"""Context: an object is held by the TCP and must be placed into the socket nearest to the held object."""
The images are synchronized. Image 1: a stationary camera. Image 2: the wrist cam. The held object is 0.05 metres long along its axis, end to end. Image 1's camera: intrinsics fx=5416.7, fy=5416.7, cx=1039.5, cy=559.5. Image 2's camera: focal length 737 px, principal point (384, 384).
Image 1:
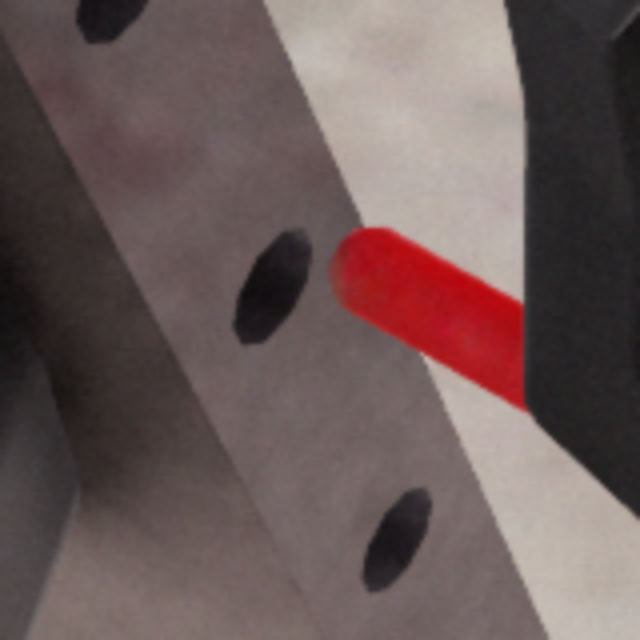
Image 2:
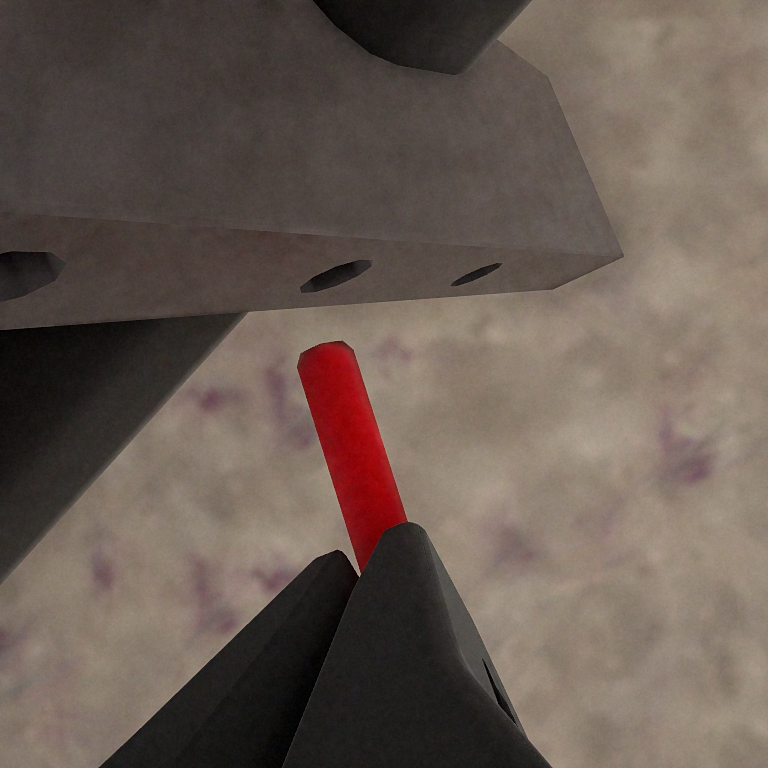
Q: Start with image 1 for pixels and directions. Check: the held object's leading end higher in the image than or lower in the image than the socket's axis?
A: Higher

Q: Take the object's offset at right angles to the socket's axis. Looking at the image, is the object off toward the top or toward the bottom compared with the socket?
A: It's off toward the top of the image.

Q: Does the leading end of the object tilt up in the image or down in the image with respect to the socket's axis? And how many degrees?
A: Up, 2.5°

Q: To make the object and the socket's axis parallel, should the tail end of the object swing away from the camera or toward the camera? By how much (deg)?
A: Away, 3.1°

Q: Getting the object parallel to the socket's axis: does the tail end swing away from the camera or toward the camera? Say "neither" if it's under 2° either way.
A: Away

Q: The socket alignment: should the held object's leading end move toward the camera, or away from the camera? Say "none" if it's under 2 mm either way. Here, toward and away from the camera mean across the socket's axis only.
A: Away

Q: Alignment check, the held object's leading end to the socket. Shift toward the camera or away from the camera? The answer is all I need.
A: Away
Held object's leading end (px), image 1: (344, 255)
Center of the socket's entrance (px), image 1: (273, 287)
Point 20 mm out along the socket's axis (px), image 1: (508, 407)
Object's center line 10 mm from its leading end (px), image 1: (458, 320)
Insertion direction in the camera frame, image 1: [-0.85, -0.43, 0.30]
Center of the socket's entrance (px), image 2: (336, 276)
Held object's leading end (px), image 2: (320, 343)
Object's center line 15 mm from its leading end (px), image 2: (364, 483)
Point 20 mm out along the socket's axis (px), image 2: (400, 438)
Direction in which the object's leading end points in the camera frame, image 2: [-0.30, -0.95, 0.07]
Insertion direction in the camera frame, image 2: [-0.37, -0.93, 0.07]
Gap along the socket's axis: 7.9 mm
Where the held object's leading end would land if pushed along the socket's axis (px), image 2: (292, 272)
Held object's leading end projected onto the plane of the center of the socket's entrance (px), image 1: (249, 207)

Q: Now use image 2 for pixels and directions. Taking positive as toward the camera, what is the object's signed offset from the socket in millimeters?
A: +8.9 mm

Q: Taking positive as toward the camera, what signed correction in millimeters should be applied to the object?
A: -8.9 mm

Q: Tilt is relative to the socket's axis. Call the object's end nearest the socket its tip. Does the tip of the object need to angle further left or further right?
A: Further left

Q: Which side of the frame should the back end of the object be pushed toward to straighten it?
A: Right
